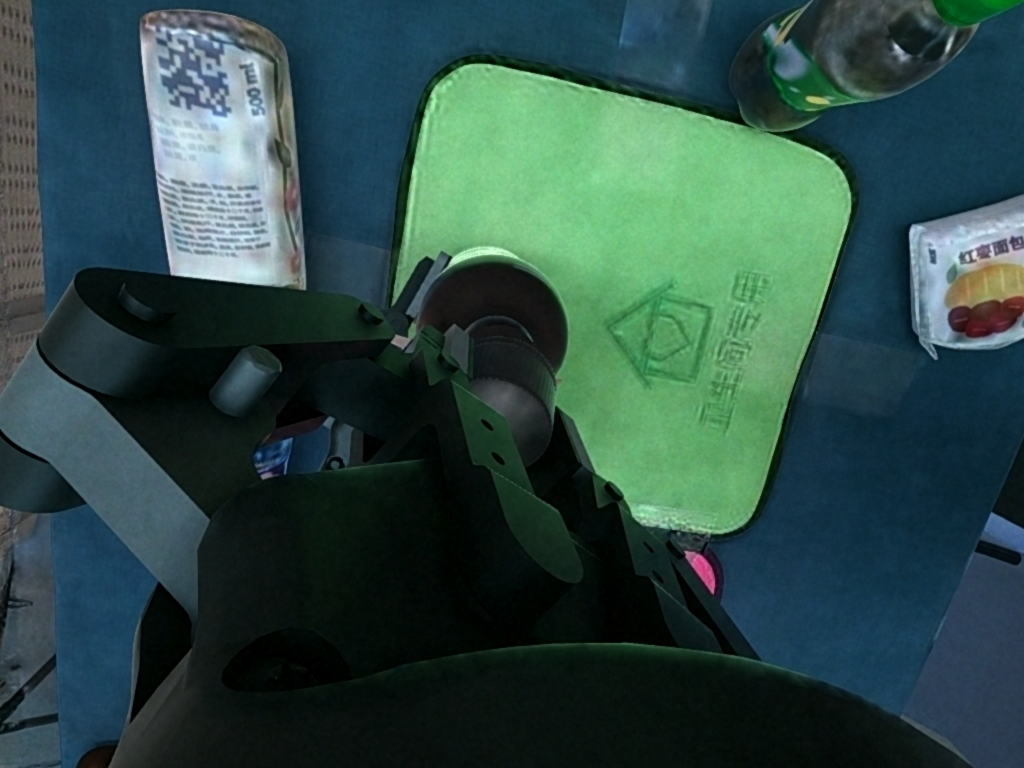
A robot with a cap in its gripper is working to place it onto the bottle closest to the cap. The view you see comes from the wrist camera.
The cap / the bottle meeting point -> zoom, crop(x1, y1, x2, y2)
crop(390, 260, 590, 460)
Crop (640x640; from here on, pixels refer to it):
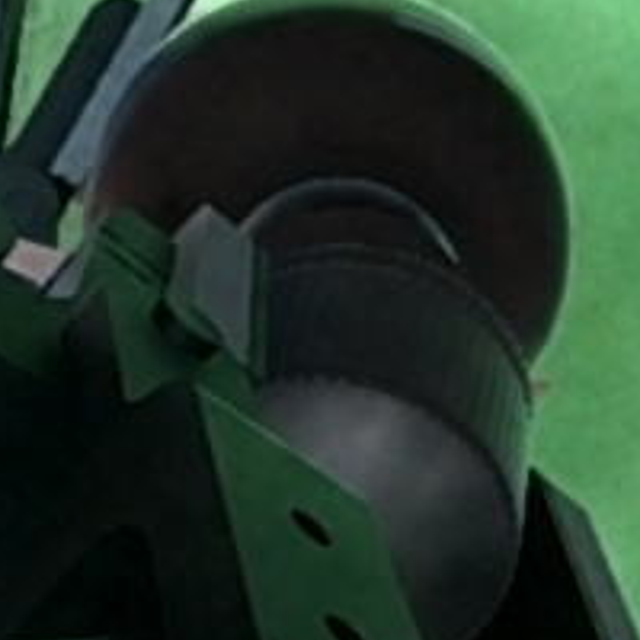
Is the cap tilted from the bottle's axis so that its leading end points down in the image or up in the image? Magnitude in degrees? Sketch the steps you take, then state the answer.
Leading end at (357, 397)
10 mm back along its center line: (344, 457)
If it were straight, that would be at (364, 427)
The difference has a component of 30.9 px down in the image
At about 10.91 px/mm, that's 30.9 / 10.91 = 2.8 mm
Its back end leans asin(2.8 / 10) = 16° that way, so its leading end points up in the image
Final answer: 16 degrees up
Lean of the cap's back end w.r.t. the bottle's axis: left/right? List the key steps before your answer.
Leading end at (357, 397)
10 mm back along its center line: (344, 457)
If it were straight, that would be at (364, 427)
The difference has a component of 20.0 px left
At about 11.38 px/mm, that's 20.0 / 11.38 = 1.8 mm
Its back end leans asin(1.8 / 10) = 10° that way, so its leading end points right
Final answer: Left
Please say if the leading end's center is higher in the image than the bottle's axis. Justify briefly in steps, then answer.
Leading end at (357, 397), bottle at (348, 341)
Gap along the axis ≈ 19.8 mm
Pushed straight on, it lands at (345, 347)
Its miss has a component of 5.9 px down in the image
Scale that way ≈ 9.37 px/mm
Offset = 5.9 / 9.37 = 0.6 mm
Final answer: No
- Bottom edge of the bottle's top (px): (348, 470)
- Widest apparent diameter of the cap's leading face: 352 px
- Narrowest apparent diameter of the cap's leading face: 296 px
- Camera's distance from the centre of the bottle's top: 18.2 cm
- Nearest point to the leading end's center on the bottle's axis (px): (360, 390)
